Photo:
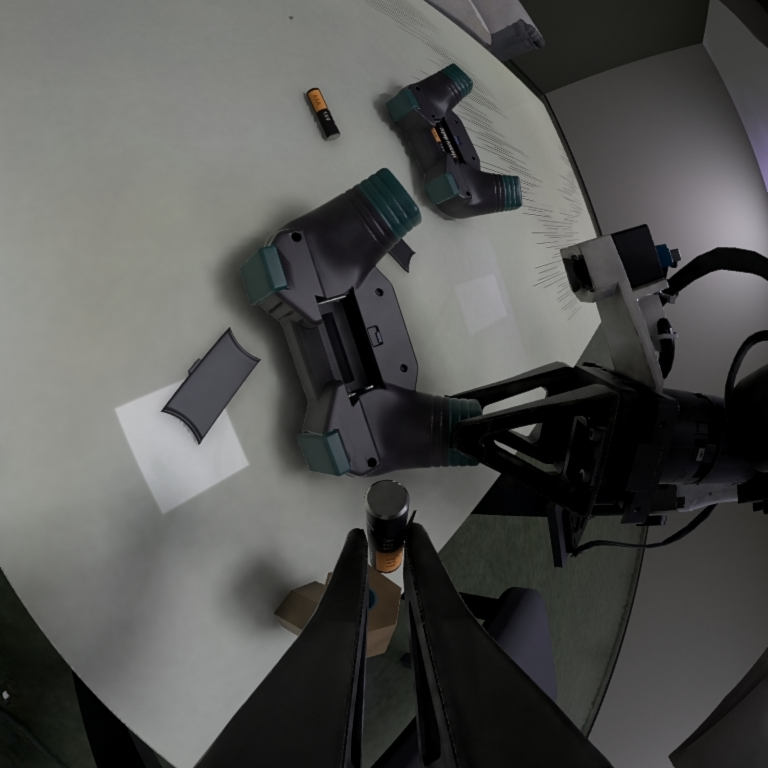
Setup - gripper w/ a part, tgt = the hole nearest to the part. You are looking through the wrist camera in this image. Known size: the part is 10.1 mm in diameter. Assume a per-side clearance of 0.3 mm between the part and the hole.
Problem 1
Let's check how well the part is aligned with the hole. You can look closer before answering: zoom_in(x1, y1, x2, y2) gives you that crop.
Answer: zoom_in(250, 450, 460, 660)
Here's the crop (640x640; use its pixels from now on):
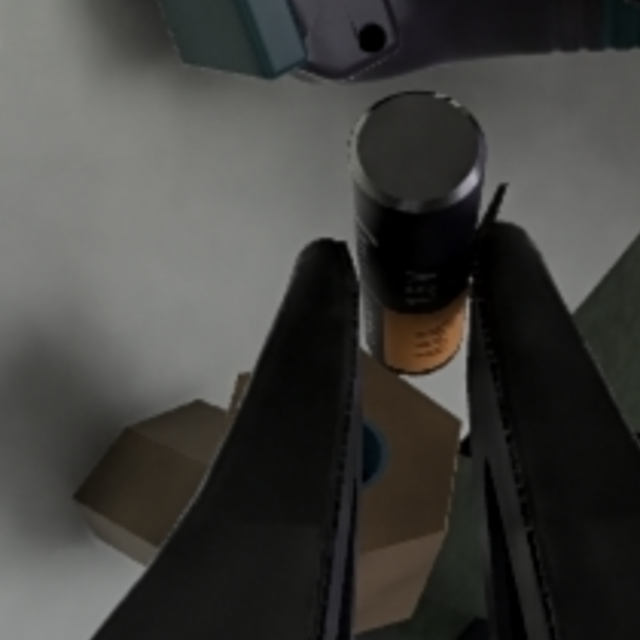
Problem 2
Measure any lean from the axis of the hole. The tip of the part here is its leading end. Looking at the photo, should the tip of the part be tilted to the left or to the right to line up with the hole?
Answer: To the left.
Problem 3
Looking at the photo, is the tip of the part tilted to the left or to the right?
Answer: To the right.
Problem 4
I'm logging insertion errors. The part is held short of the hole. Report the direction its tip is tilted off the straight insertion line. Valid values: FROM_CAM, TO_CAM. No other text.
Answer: FROM_CAM
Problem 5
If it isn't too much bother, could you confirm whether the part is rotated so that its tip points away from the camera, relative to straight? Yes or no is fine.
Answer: Yes
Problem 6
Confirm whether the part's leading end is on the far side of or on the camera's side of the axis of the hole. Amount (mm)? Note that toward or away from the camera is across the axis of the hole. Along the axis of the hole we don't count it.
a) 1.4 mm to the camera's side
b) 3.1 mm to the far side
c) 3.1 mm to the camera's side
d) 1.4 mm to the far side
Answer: a
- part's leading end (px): [413, 335]
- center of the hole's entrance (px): [338, 451]
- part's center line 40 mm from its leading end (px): [417, 172]
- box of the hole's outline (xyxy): [295, 415, 381, 488]
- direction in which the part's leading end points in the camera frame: [0.00, 0.69, 0.72]
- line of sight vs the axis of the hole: 29 deg
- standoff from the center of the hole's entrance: 31.0 mm
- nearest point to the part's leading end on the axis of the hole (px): [367, 314]
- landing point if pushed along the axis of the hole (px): [377, 470]
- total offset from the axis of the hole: 5.4 mm
